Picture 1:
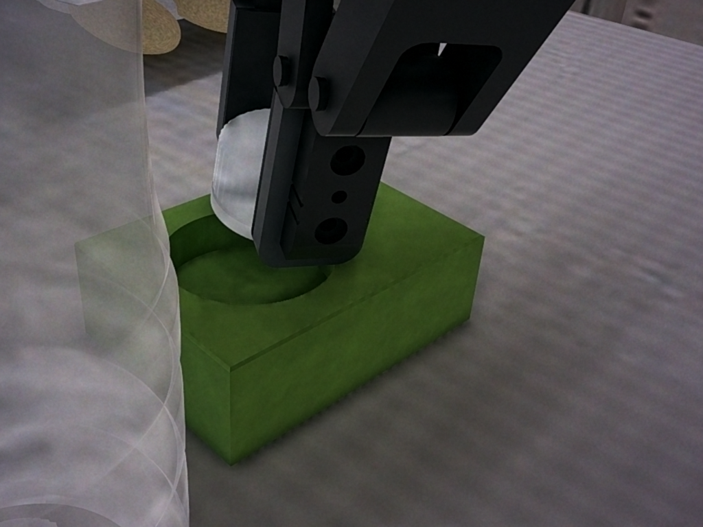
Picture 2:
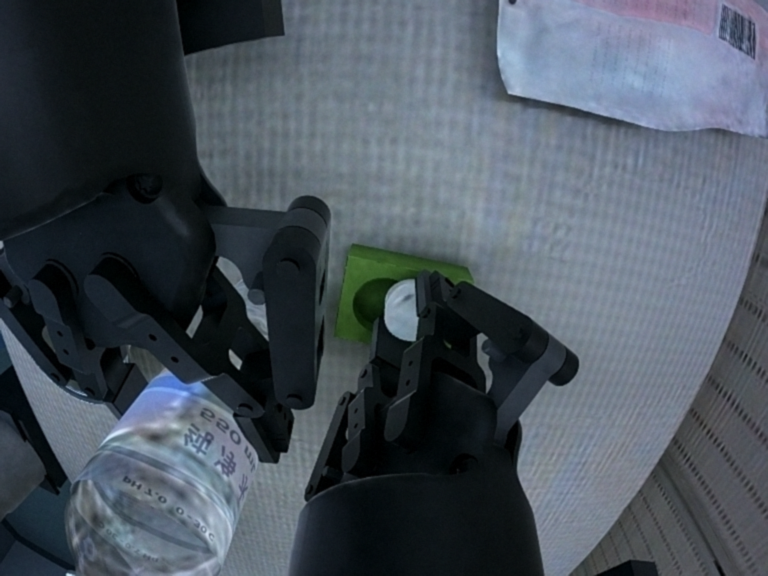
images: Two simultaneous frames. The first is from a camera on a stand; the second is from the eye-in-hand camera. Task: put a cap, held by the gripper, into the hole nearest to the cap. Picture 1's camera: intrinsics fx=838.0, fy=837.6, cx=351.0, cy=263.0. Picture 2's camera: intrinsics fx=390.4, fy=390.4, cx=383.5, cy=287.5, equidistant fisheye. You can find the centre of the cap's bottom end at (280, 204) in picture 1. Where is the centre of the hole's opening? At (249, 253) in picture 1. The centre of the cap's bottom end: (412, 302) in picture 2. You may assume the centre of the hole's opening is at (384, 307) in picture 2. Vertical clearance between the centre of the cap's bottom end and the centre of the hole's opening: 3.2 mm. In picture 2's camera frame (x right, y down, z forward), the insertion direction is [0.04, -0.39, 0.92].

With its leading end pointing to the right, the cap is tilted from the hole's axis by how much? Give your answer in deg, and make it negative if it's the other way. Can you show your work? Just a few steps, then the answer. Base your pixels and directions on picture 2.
Leading end at (412, 302)
10 mm back along its center line: (413, 313)
If it were straight, that would be at (413, 310)
The difference has a component of 0.2 px to the left
At about 1.87 px/mm, that's 0.2 / 1.87 = 0.1 mm
Its tail end leans asin(0.1 / 10) = 1° that way, so its leading end points to the right
So: +1
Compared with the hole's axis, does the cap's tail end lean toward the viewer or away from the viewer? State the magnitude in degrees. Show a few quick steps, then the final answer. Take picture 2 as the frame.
Leading end at (412, 302)
10 mm back along its center line: (413, 313)
If it were straight, that would be at (413, 310)
The difference has a component of 2.4 px away from the viewer
At about 1.67 px/mm, that's 2.4 / 1.67 = 1.4 mm
Its tail end leans asin(1.4 / 10) = 8° that way, so its leading end points toward the viewer
So: 8 deg away
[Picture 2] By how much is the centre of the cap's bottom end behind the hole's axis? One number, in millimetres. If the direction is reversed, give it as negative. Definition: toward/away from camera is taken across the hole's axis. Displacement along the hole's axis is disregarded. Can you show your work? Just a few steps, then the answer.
Picture 2: leading end at (412, 302), hole at (384, 307)
Picture 1: leading end at (280, 204), hole at (249, 253)
Let g be the gap along the axis, d the offset away from picture 2's camera, and s the offset to the right in picture 2
s ≈ 16.1 mm
In picture 2 it looks -3.6 mm out along the axis: 0.44 g + 0.9 d - 0.07 s = -3.6
In picture 1 it looks 11.0 mm out along the axis: 0.84 g - 0.34 d + 0.43 s = 11.0
Solving: g = 3.1 mm, d = -4.3 mm
So: -4.3
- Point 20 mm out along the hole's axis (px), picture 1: (249, 167)
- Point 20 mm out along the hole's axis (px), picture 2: (382, 323)
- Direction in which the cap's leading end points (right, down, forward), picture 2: [0.04, -0.52, 0.85]
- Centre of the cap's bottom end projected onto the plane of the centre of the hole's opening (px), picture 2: (412, 300)
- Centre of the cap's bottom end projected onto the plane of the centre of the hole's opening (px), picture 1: (280, 216)
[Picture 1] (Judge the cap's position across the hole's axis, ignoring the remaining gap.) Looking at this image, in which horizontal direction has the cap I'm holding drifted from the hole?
To the right.
